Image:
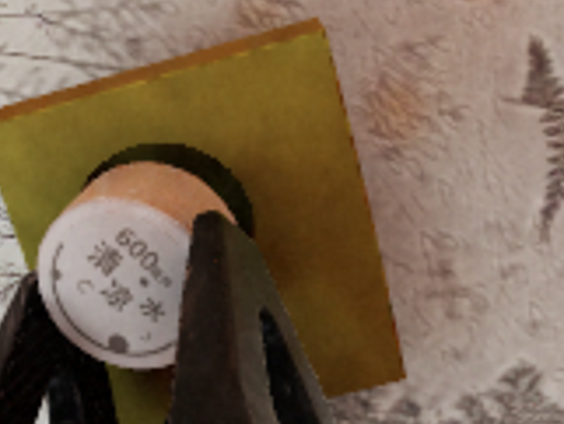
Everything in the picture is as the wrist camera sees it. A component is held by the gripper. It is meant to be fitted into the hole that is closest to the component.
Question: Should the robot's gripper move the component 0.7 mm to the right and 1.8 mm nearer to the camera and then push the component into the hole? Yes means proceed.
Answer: No. Swing the component's back end 11.8 deg to the right and 4.4 deg nearer to the camera, pivoting on its leading end. Then make that move, and slide it straight in.

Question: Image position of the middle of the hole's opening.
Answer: (163, 229)

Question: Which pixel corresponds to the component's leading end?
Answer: (154, 247)

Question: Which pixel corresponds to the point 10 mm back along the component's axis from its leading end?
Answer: (134, 274)

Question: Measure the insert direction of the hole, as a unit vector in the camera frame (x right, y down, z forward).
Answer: [0.15, -0.22, 0.96]

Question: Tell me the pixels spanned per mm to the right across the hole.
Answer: 6.1

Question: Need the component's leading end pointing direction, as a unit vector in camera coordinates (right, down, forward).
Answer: [0.36, -0.24, 0.90]

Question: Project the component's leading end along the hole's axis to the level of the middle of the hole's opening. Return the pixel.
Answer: (157, 238)

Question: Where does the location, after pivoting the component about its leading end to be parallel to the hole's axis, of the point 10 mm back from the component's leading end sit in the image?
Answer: (148, 273)

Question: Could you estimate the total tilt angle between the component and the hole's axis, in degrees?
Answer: 12.6 deg
